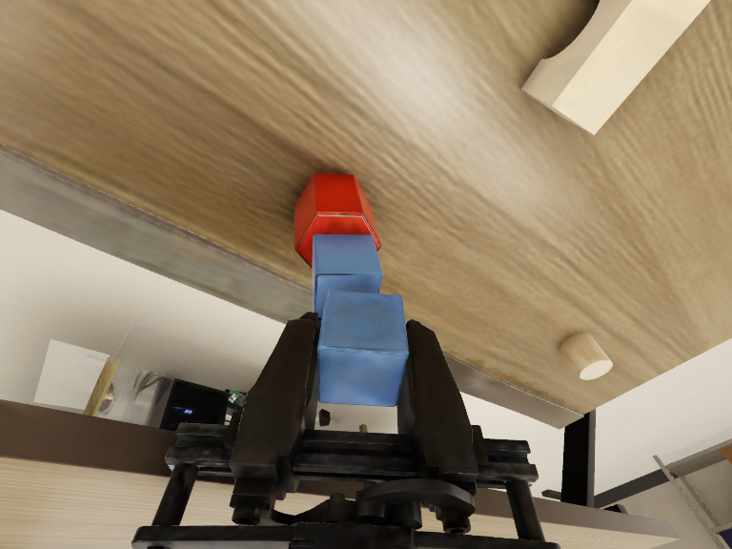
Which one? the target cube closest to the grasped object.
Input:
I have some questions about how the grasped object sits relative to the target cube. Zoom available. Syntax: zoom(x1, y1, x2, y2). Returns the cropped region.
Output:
zoom(270, 240, 450, 420)
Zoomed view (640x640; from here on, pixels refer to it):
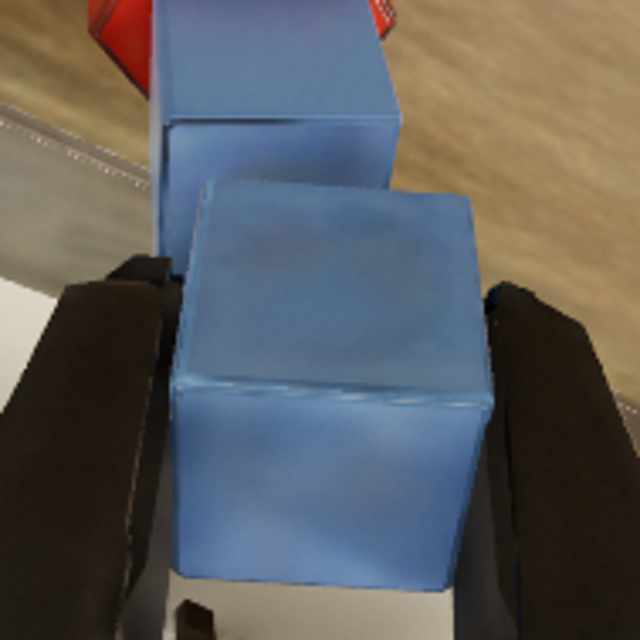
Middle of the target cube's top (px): [274, 212]
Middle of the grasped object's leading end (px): [327, 286]
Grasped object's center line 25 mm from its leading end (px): [322, 460]
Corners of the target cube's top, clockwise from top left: [159, 117], [405, 117], [372, 293], [155, 299]
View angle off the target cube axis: 45°
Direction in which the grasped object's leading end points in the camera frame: [0.01, -0.58, 0.81]
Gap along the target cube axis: 12.7 mm
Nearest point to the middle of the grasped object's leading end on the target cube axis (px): [285, 289]
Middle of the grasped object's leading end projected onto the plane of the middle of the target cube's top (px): [314, 209]

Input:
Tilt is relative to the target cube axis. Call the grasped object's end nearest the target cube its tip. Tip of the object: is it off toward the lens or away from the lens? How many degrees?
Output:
Away from the lens, 6°

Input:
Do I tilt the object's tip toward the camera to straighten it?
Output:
Yes.

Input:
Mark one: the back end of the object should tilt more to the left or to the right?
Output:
right

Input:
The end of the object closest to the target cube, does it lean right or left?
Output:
It leans right.

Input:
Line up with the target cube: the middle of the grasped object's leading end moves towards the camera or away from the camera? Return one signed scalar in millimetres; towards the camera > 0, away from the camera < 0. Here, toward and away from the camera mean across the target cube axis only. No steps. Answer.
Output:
0.6
